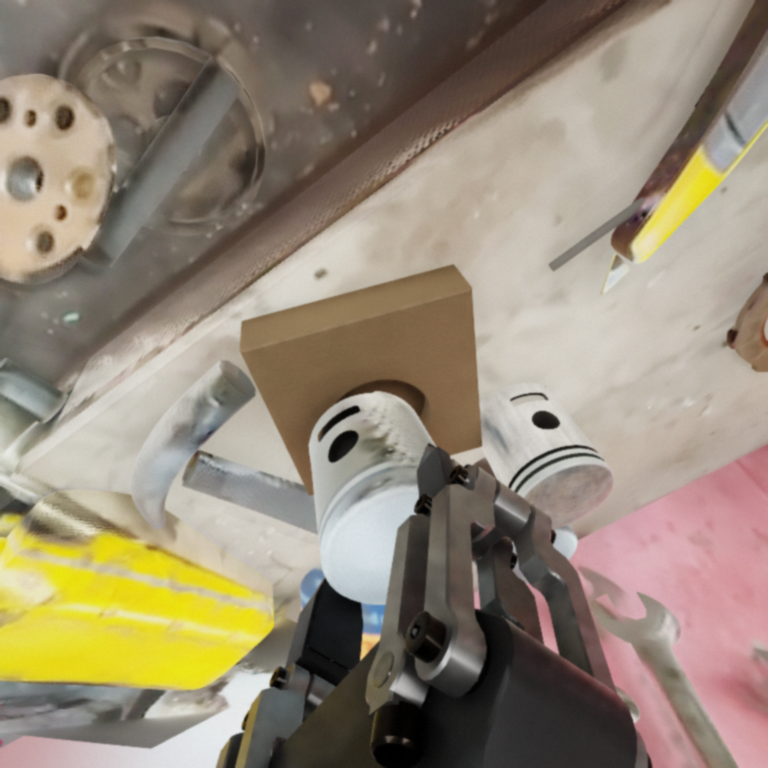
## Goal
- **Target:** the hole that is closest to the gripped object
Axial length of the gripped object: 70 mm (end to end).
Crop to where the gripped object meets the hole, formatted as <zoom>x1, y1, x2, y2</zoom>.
<zoom>170, 310, 470, 610</zoom>
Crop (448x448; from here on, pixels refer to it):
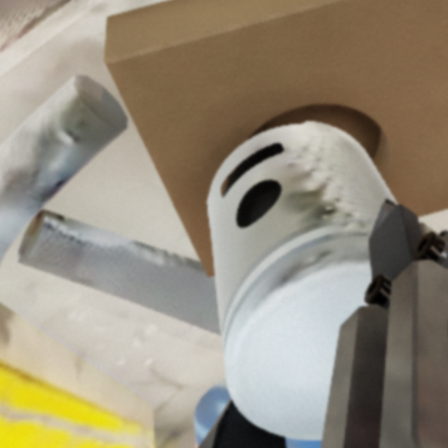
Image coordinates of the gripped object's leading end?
[294, 198]
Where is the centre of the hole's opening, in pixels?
[314, 168]
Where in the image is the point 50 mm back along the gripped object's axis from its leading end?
[330, 304]
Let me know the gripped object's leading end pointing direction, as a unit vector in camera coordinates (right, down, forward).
[-0.21, -0.44, 0.87]
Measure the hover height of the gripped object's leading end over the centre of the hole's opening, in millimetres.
22.1 mm
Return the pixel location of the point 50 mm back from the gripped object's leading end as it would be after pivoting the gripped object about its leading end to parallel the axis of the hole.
[327, 330]
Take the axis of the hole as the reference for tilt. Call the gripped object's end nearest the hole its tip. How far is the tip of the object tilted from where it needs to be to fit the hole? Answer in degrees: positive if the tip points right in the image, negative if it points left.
-3°
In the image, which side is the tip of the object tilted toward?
Left
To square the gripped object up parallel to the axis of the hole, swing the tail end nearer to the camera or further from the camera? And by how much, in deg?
Further, 11 degrees
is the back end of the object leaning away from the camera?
no
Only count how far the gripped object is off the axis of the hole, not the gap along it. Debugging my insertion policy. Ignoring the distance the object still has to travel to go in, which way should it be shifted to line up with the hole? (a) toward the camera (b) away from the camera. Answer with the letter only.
b
